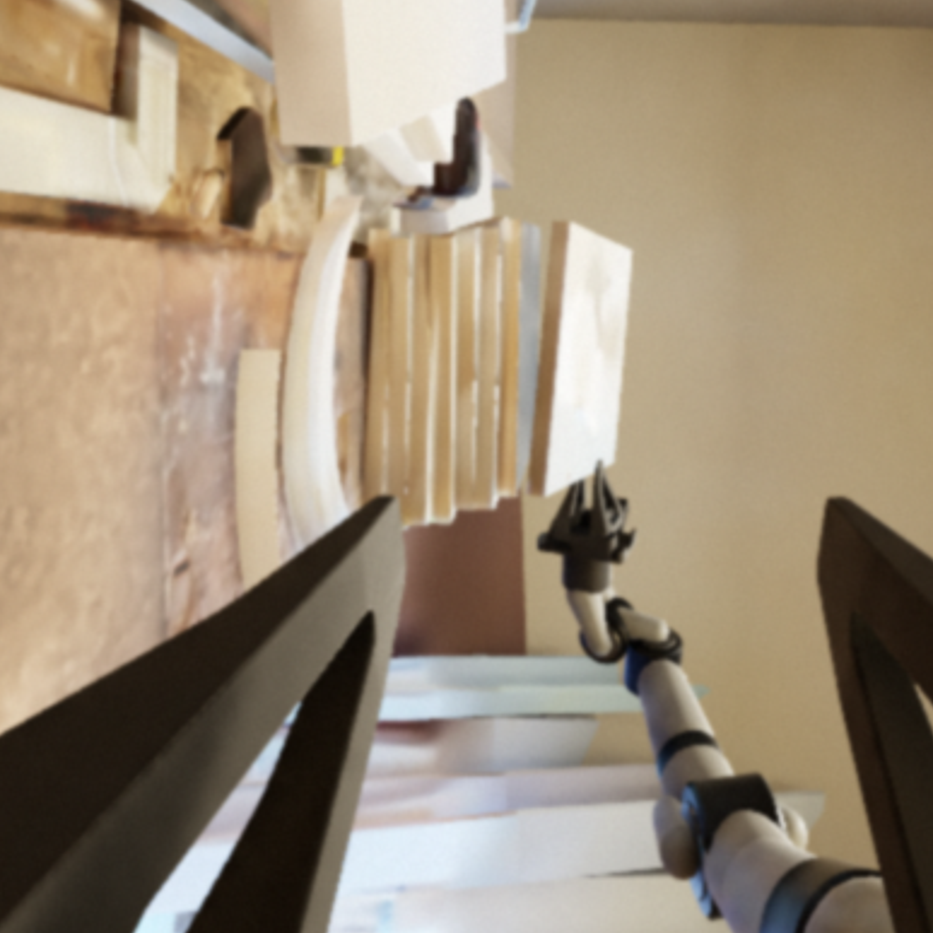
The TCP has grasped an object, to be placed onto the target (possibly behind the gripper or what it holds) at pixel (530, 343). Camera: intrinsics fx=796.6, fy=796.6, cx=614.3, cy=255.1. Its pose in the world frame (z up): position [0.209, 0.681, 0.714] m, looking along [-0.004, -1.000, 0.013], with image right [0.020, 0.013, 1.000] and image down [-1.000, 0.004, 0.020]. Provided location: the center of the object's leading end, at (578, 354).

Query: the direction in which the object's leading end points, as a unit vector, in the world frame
[0.04, -0.29, -0.96]
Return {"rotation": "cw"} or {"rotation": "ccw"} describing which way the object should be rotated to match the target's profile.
{"rotation": "ccw"}
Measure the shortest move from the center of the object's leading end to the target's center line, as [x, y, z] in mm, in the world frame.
[11.9, 7.2, 0.0]
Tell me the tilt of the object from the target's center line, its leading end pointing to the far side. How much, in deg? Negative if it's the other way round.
16
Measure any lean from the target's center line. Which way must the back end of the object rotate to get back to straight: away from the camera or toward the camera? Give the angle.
Away from the camera, 16°
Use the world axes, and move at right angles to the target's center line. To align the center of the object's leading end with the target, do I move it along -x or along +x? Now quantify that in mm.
Can't tell exactly from this view: somewhere between 8 mm +x and 20 mm +x. A closer look or another angle would help.
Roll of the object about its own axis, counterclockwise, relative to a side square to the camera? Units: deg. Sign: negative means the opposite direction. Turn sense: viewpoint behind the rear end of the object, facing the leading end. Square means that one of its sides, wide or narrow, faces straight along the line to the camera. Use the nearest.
2
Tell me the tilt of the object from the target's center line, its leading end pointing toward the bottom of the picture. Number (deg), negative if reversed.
-4
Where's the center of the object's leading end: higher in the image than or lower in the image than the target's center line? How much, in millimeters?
Hard to tell from this view: somewhere between 2 mm lower and 14 mm lower. A closer look or another angle would help.
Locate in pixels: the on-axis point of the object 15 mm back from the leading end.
(591, 356)
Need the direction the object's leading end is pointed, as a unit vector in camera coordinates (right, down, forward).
[-0.96, -0.06, 0.28]
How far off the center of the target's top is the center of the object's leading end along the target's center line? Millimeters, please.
Unclear from this far: probably 23 to 111 mm. A closer look would settle it.
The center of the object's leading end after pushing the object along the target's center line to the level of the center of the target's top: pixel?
(530, 353)
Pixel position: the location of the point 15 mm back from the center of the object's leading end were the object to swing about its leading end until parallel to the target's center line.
(592, 355)
